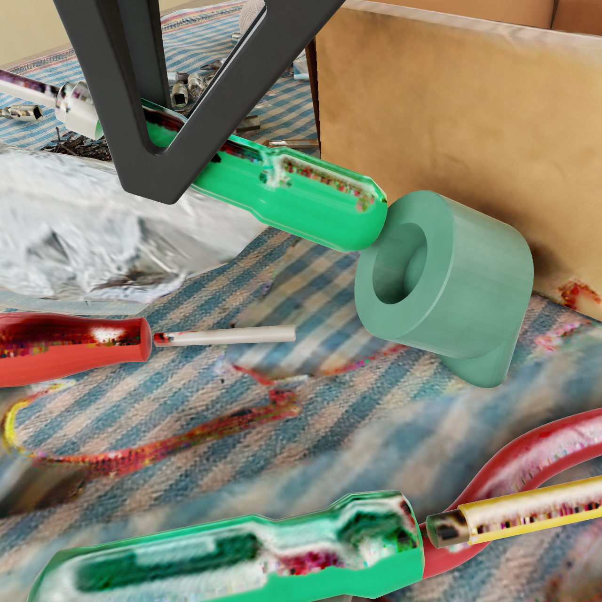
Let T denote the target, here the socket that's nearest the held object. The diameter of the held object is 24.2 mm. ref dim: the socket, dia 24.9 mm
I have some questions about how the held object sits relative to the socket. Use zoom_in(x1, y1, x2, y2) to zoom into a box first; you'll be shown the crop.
zoom_in(200, 120, 490, 410)
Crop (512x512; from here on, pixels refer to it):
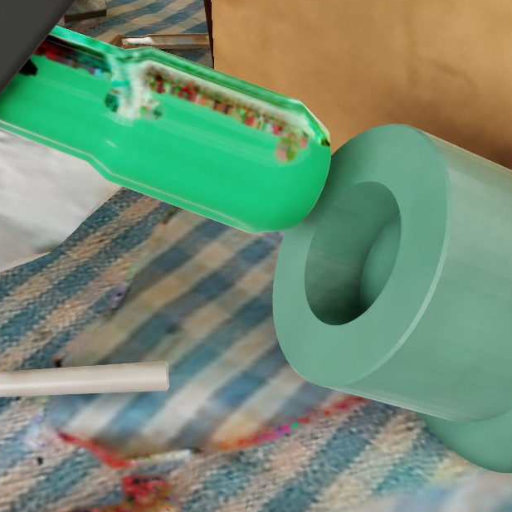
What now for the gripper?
Swing the held object's tail end 12.2° towards the camera, pivoting on its leading end. Shift the held object 0.0094 m down in the image and 0.0134 m towards the camera. Then guide it straight in.
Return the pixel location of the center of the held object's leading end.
[312, 180]
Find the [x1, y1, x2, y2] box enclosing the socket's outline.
[304, 181, 401, 325]
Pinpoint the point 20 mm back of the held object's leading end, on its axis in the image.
[207, 143]
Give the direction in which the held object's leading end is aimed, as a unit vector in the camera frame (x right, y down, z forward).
[0.93, 0.28, 0.24]
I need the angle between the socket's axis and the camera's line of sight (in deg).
55.3
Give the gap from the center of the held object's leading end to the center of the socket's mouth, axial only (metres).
0.0038
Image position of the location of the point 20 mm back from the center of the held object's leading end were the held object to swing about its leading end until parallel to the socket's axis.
[215, 143]
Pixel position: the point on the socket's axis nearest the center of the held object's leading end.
[331, 246]
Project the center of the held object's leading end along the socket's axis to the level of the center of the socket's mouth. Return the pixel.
[329, 186]
